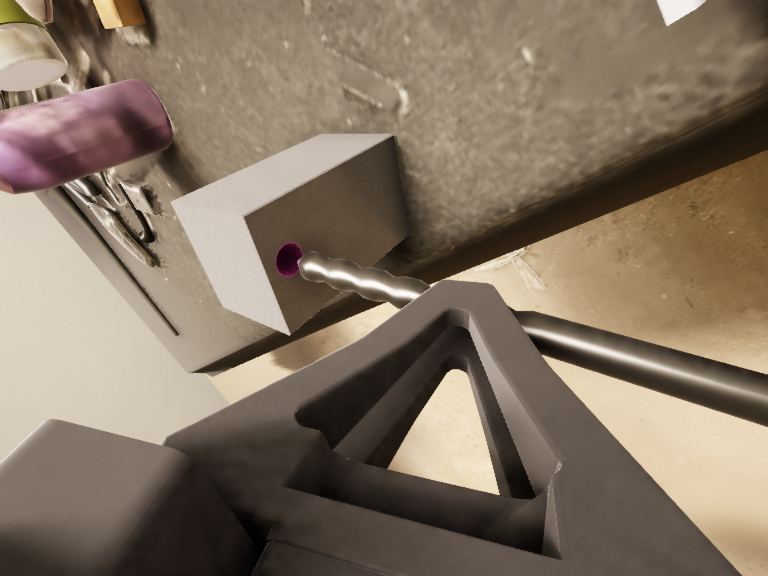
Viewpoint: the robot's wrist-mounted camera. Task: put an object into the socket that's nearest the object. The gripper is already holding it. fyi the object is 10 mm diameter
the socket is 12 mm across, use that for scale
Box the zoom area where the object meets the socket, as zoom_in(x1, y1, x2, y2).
zoom_in(250, 160, 430, 340)
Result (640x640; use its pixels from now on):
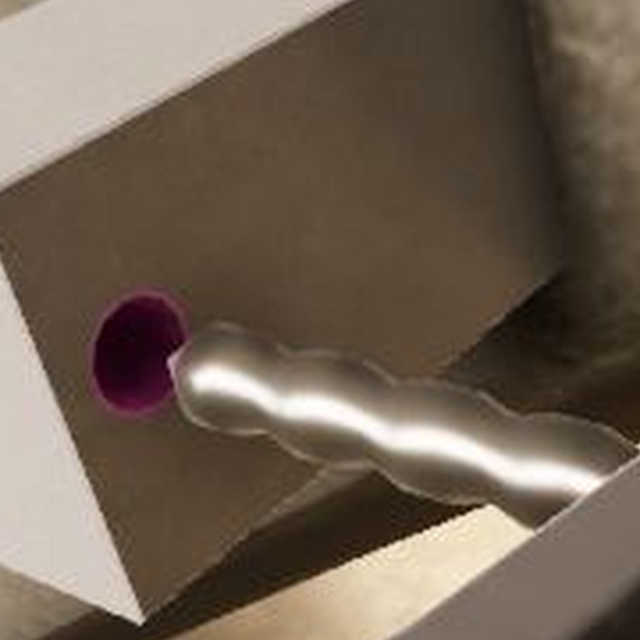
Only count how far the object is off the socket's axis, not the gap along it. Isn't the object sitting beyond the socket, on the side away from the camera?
No
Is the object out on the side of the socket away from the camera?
No
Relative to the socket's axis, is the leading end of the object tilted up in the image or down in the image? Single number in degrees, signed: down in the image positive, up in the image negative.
-1.2
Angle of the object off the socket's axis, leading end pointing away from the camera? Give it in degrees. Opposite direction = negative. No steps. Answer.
-5.8
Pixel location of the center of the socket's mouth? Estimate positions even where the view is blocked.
x=140, y=354
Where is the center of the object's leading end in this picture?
x=167, y=360
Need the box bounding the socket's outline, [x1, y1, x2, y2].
[93, 296, 185, 411]
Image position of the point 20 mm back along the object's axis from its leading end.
x=332, y=408
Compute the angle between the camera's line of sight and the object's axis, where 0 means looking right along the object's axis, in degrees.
48.8
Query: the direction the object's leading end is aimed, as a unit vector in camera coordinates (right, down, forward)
[-0.84, -0.25, 0.48]
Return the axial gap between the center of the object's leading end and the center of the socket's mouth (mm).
7.1
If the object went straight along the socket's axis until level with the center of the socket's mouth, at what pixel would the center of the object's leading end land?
x=118, y=347
